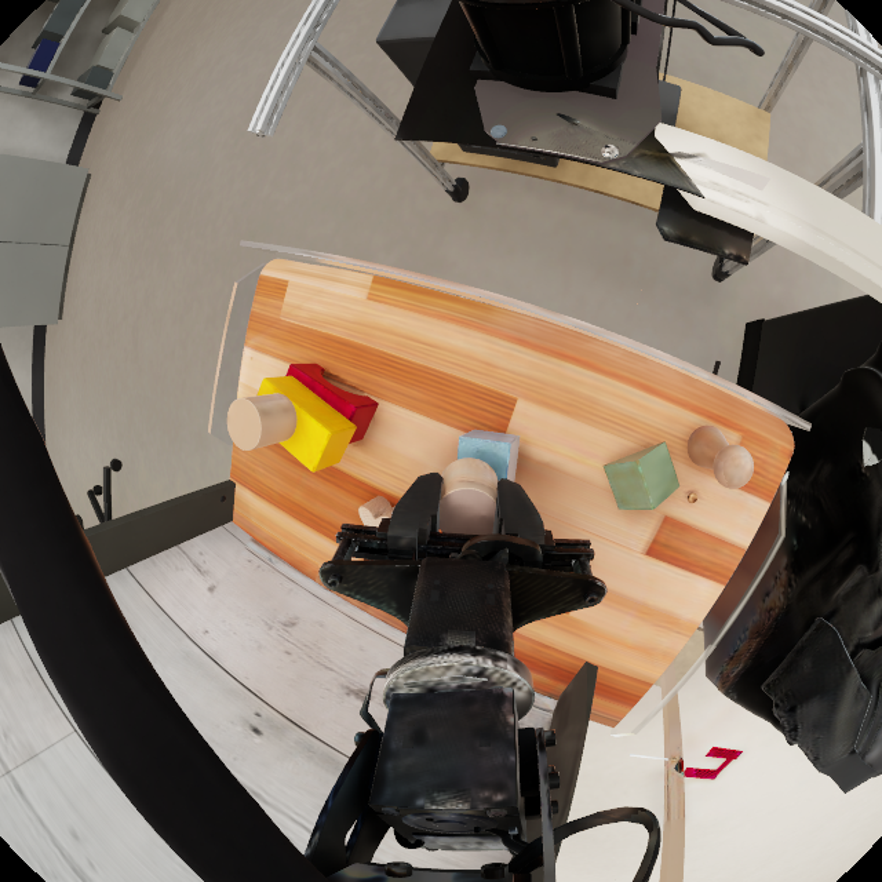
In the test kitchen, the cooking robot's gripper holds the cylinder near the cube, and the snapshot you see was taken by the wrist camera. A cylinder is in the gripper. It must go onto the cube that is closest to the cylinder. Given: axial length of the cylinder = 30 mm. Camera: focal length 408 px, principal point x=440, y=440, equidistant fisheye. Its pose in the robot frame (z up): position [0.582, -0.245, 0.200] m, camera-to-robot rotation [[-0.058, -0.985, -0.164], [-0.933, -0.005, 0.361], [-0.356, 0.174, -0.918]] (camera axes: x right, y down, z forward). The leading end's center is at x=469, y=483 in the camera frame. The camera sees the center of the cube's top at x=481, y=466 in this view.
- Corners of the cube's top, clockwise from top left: x=458, y=435, x=511, y=443, x=504, y=498, x=453, y=488
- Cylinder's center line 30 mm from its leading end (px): x=467, y=516
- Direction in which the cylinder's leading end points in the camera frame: [0.08, -0.39, 0.92]
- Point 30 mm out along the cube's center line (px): x=464, y=481
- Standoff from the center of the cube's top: 19 mm
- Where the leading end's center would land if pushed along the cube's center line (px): x=479, y=473
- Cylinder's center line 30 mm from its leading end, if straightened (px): x=448, y=502
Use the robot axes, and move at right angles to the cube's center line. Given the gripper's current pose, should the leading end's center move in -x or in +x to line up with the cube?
+x
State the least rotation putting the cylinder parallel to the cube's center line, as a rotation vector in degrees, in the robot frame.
[-15, 13, 0]
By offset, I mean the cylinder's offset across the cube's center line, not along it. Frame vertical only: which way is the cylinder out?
Toward the bottom
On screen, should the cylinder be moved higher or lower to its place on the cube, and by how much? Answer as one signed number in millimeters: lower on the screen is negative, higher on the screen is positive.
+4 mm
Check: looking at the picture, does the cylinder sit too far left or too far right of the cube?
Too far left
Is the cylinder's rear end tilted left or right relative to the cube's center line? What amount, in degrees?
Right, 16 deg
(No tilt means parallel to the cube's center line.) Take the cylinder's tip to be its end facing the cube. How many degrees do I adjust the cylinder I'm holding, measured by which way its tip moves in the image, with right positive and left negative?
16°
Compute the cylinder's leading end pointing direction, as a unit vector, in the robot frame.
[0.23, 0.25, -0.94]
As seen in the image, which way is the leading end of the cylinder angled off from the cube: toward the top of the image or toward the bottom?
top
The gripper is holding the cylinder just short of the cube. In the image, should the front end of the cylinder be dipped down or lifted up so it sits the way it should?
down
